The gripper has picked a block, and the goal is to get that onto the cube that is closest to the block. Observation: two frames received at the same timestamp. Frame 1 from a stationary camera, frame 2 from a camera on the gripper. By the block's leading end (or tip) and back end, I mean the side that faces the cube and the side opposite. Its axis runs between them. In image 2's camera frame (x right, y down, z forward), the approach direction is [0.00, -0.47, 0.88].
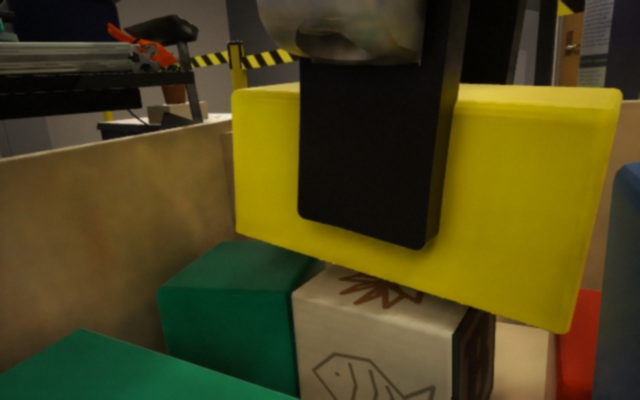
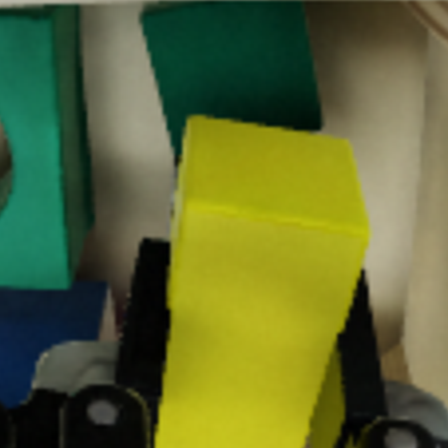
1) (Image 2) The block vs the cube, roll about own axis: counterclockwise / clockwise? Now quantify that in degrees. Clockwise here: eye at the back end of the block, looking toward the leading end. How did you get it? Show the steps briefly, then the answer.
Across its leading end, its midline runs from [167, 250] to [317, 272]
Matched to the cube, that would run from [167, 251] to [317, 271]
So it's rolled about 1° clockwise
=> clockwise, 1°

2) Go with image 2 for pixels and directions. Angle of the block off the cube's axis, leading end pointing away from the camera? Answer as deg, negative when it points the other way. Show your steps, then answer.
If it were straight, the block would be seen about 32° from end-on
It's seen about 37° from end-on
Its back end leans 37 - 32 = 5° farther from the camera, so its leading end points closer to the camera
=> -5

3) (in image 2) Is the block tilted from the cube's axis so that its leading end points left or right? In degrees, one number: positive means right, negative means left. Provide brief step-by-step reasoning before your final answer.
Leading end at [243, 261]
20 mm back along its center line: [240, 330]
If it were straight, that would be at [243, 322]
The difference has a component of 3.2 px left
At about 5.79 px/mm, that's 3.2 / 5.79 = 0.6 mm
Its back end leans asin(0.6 / 20) = 2° that way, so its leading end points right
=> 2

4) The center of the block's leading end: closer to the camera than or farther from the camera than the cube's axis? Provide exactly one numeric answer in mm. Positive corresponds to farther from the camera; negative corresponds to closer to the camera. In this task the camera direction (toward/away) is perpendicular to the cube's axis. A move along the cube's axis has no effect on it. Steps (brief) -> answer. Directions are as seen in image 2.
Image 2: leading end at [243, 261], cube at [241, 242]
Image 1: leading end at [400, 243], cube at [398, 275]
Let g be the gap along the axis, d the offset away from image 2's camera, and s the offset to the right in image 2
s ≈ 0.2 mm
In image 2 it looks 3.6 mm out along the axis: 0.51 g + 0.86 d = 3.6
In image 1 it looks 6.0 mm out along the axis: 0.9 g - 0.11 d + 0.42 s = 6.0
Solving: g = 6.6 mm, d = 0.3 mm
=> 0.3

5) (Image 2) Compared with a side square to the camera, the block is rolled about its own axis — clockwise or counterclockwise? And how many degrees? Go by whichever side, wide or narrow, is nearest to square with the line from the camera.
clockwise, 8°

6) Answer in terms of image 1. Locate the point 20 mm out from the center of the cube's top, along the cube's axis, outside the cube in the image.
[396, 174]

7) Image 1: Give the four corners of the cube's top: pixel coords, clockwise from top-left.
[287, 292], [365, 238], [500, 260], [453, 337]

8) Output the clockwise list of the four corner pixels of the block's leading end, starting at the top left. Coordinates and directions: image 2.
[187, 113], [352, 138], [287, 381], [151, 362]

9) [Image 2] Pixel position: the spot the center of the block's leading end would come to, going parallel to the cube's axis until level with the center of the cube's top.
[242, 244]

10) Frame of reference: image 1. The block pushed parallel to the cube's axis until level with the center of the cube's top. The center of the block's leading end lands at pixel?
[400, 275]
